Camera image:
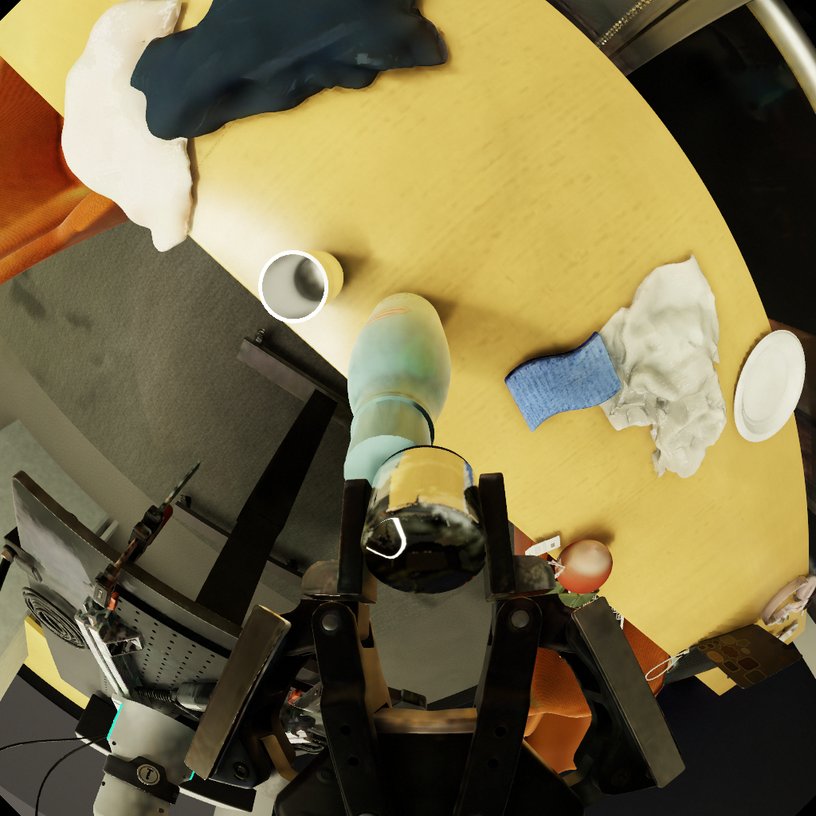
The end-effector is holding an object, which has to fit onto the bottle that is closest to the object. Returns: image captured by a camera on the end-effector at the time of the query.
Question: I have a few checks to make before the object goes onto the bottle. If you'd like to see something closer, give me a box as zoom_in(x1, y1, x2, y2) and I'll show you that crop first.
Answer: zoom_in(280, 410, 530, 660)
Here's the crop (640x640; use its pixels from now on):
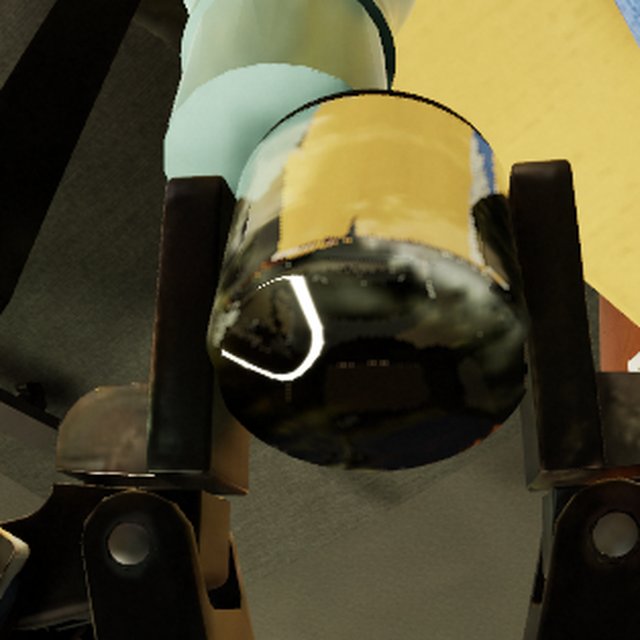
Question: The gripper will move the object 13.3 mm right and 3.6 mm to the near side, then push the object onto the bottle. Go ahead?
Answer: Not yet. That move goes the wrong way. Shift the object 13.3 mm left and 3.6 mm to the near side. Then guide it straight on.
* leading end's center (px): [373, 200]
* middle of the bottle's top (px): [278, 166]
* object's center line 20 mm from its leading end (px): [374, 298]
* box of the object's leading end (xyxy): [243, 88, 503, 297]
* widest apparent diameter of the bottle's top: 230 px
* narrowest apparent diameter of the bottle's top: 191 px
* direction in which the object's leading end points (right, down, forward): [0.04, -0.42, 0.91]
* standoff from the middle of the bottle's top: 2.5 mm
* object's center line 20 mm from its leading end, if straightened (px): [377, 295]
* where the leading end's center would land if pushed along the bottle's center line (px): [373, 190]
